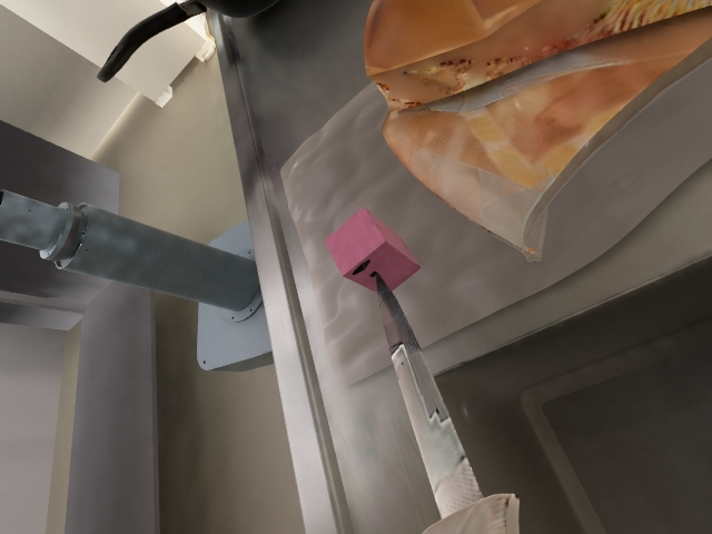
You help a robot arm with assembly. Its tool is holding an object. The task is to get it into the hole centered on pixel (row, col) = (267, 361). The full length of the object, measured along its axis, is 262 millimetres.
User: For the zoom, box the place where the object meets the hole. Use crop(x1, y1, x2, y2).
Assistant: crop(310, 230, 430, 350)
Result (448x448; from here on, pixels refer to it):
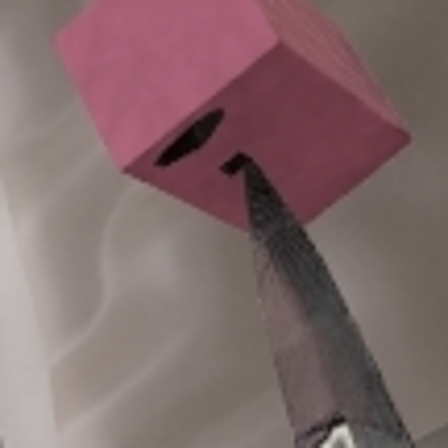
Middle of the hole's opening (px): (192, 140)
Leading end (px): (249, 165)
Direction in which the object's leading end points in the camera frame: [-0.19, -0.59, 0.78]
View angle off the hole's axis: 58°
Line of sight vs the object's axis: 41°
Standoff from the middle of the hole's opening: 7.3 mm
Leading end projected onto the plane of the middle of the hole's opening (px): (231, 134)
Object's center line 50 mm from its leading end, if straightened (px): (388, 407)

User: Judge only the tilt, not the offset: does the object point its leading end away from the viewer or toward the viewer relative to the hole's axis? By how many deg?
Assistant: Away, 20°

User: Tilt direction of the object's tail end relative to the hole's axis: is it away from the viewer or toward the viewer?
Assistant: Toward

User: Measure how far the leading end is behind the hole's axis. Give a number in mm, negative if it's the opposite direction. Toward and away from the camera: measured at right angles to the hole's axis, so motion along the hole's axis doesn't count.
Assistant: 4.9

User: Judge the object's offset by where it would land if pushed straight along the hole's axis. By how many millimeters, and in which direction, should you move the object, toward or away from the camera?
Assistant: 4.9 mm toward the camera

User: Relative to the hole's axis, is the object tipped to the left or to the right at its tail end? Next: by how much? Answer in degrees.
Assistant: Left, 6°

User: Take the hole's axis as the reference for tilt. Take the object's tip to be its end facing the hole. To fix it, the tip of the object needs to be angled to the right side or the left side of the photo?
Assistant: It needs to be angled to the left side.

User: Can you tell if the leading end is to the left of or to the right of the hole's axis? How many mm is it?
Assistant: Right, 6.5 mm
